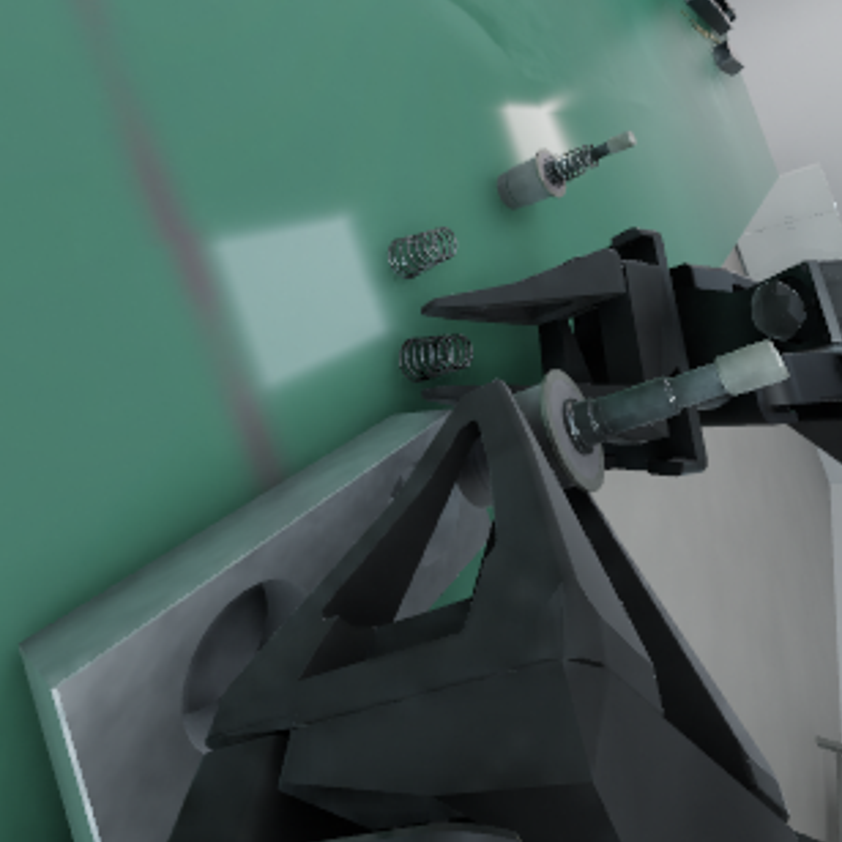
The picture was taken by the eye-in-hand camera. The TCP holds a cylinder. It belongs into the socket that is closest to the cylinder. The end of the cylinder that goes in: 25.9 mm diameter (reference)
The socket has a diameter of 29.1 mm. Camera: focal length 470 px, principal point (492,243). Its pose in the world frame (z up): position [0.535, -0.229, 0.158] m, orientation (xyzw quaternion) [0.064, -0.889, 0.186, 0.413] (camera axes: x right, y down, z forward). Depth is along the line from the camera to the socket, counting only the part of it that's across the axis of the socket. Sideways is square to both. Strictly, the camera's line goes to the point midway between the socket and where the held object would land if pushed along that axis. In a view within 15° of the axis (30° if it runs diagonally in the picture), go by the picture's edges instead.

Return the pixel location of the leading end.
(475,460)
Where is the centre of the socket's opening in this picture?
(425,510)
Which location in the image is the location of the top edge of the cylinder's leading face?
(469,417)
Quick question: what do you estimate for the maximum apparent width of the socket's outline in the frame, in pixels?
110
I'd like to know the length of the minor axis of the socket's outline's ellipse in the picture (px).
70
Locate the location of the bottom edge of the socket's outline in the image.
(420,567)
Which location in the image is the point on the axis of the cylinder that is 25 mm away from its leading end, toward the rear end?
(550,435)
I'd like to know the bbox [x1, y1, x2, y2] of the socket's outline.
[387, 458, 458, 567]
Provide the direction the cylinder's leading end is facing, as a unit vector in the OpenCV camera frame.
[-0.81, 0.44, 0.37]
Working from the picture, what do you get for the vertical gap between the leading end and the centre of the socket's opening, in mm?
23
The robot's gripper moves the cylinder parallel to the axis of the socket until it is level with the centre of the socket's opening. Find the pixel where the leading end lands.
(420,461)
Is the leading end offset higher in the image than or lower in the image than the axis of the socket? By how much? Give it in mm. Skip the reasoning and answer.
13 mm higher
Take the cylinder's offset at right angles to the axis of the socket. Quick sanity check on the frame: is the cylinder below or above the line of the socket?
Above
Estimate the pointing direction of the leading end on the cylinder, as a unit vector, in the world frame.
[0.15, 0.23, -0.96]
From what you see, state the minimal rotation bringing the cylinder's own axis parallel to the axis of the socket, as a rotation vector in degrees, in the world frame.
[-14, 8, 0]
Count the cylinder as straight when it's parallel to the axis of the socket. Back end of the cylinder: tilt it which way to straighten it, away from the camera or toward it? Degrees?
Toward the camera, 7°
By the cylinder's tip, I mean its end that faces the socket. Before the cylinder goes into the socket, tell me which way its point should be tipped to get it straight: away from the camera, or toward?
Away
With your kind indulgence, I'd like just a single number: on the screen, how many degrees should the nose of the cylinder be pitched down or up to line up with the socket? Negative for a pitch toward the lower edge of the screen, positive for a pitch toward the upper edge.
+14°
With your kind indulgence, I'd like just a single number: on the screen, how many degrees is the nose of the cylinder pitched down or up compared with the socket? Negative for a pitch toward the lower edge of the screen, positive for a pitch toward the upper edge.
-14°
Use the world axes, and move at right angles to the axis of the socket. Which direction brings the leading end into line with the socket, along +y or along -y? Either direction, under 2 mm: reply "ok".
+y
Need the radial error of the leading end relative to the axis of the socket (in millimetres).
14
